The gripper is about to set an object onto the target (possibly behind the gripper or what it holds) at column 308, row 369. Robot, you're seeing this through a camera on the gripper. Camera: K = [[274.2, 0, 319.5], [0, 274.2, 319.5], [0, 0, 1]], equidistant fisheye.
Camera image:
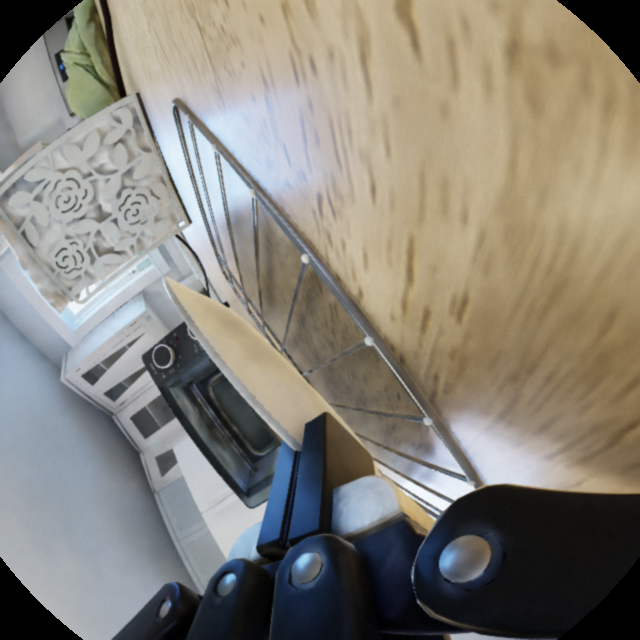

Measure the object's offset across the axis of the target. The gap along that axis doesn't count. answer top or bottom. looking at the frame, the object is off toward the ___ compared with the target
bottom
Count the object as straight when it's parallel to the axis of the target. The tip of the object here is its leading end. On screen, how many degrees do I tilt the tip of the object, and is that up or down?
6°, down
